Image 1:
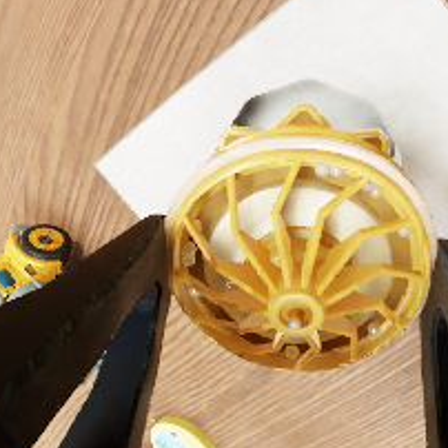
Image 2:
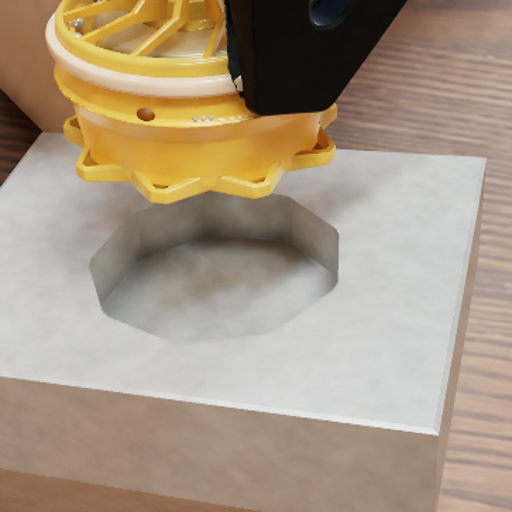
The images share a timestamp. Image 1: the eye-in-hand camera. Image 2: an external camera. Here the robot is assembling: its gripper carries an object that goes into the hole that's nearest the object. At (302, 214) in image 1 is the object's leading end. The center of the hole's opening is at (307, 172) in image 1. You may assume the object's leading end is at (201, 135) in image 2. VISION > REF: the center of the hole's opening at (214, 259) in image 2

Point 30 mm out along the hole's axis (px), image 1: (304, 216)
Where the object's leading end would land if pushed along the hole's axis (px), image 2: (216, 260)
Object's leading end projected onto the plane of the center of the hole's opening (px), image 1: (305, 172)
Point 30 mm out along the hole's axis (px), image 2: (199, 128)
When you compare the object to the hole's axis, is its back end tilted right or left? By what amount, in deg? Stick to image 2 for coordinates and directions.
Right, 4°
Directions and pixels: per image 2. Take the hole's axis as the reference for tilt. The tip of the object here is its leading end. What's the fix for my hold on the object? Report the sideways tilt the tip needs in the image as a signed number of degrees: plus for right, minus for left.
4°
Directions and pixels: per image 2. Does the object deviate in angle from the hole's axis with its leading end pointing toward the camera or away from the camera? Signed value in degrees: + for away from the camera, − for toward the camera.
-1
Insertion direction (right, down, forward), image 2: [0.12, 0.75, 0.65]
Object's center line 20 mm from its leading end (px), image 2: (196, 31)
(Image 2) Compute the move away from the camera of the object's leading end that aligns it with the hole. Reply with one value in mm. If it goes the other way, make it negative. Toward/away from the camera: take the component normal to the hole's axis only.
0.3
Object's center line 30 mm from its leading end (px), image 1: (294, 293)
